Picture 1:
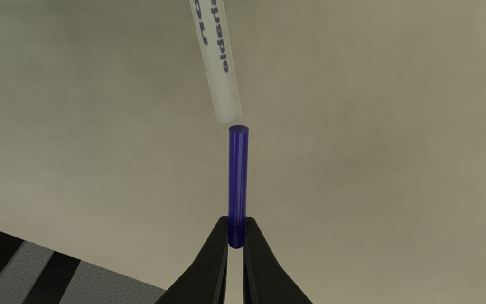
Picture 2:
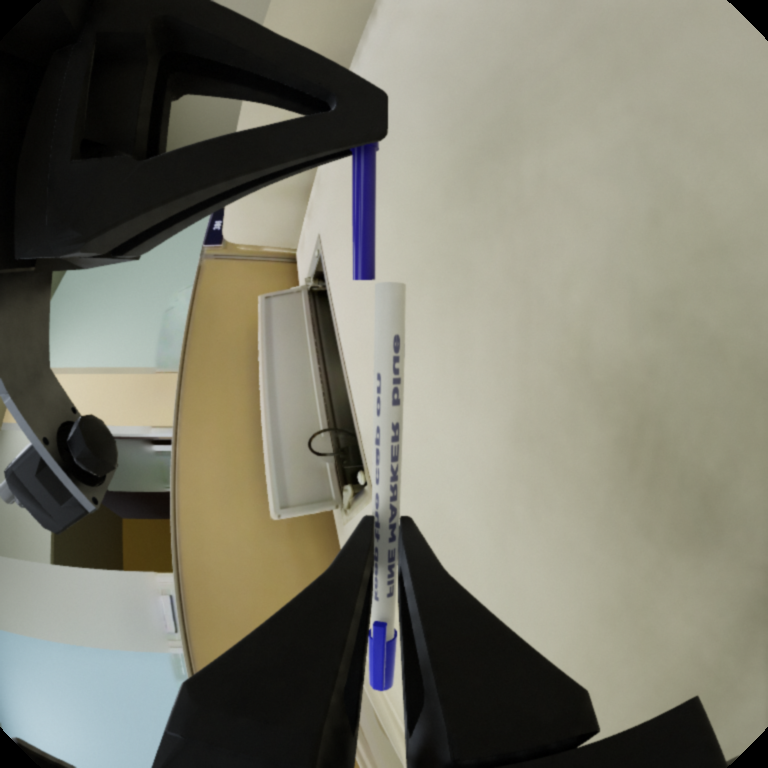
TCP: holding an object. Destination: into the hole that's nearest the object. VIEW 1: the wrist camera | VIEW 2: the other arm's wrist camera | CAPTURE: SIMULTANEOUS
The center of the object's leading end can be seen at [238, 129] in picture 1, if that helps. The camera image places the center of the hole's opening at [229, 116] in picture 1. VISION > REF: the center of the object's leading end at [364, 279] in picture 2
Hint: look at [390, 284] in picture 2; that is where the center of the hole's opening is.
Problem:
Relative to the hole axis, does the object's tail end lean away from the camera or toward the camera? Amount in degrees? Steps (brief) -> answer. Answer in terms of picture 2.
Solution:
Leading end at [364, 279]
30 mm back along its center line: [364, 171]
If it were straight, that would be at [367, 178]
The difference has a component of 9.1 px toward the camera
At about 1.55 px/mm, that's 9.1 / 1.55 = 5.9 mm
Its tail end leans asin(5.9 / 30) = 11° that way, so its leading end points away from the camera
So: Toward, 11 degrees
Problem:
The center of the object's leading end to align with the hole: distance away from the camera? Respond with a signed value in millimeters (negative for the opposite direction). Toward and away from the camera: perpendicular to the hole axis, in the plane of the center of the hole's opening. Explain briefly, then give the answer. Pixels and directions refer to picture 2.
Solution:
Picture 2: leading end at [364, 279], hole at [390, 284]
Picture 1: leading end at [238, 129], hole at [229, 116]
Let g be the gap along the axis, d the offset away from picture 2's camera, and s the offset to the right in picture 2
s ≈ -7.0 mm
In picture 2 it looks 1.2 mm out along the axis: 0.99 g - 0.15 d - 0.01 s = 1.2
In picture 1 it looks 2.0 mm across the axis (right is positive): 0.97 d - 0.24 s = 2.0
Solving: g = 1.2 mm, d = 0.3 mm
So: -0.3
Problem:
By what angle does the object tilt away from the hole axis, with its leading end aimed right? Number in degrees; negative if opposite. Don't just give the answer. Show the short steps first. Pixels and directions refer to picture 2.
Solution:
Leading end at [364, 279]
30 mm back along its center line: [364, 171]
If it were straight, that would be at [367, 178]
The difference has a component of 2.4 px left
At about 3.67 px/mm, that's 2.4 / 3.67 = 0.7 mm
Its tail end leans asin(0.7 / 30) = 1° that way, so its leading end points right
So: +1
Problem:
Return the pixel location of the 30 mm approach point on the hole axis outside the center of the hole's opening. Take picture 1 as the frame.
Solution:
[243, 185]
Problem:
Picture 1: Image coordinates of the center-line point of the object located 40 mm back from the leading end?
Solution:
[236, 225]
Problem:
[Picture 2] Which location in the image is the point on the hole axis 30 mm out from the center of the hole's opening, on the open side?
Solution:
[392, 182]
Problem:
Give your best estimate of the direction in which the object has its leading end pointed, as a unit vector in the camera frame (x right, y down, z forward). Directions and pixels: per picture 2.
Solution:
[0.00, 0.95, 0.32]
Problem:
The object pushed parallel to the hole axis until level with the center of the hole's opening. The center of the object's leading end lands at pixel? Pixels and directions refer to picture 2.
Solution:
[364, 284]
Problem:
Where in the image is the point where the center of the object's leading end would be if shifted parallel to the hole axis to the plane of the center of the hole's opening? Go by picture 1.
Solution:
[238, 125]
